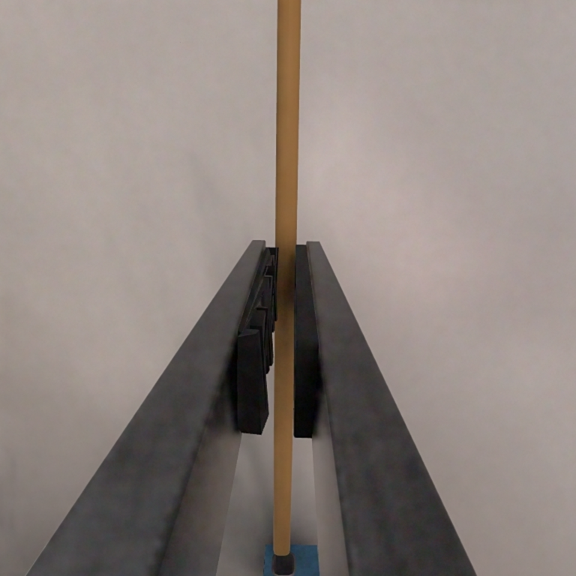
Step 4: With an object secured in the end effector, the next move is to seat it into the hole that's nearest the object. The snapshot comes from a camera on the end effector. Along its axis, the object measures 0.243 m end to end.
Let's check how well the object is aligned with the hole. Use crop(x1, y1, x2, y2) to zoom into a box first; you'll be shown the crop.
crop(200, 446, 330, 576)
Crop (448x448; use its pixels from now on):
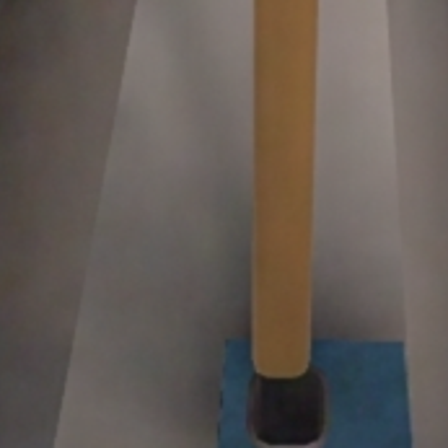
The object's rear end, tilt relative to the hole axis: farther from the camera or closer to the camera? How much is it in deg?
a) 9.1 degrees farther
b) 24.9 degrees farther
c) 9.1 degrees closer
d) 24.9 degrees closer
c
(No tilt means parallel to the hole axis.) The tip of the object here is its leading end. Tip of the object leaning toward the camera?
No
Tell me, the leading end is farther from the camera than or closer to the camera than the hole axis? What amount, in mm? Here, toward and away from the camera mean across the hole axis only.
0 mm
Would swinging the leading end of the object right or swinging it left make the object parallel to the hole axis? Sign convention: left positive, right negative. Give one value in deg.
-0.3
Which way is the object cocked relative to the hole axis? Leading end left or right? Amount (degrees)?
left, 0.3 degrees
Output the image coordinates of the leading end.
[281, 349]
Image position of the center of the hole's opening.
[288, 405]
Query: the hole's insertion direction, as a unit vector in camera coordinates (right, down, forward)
[-0.01, 0.99, 0.14]
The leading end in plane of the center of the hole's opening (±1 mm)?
no
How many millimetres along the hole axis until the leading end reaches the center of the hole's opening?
7 mm
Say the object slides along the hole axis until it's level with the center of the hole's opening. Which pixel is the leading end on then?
[281, 401]
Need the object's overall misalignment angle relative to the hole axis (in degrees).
9.1 degrees
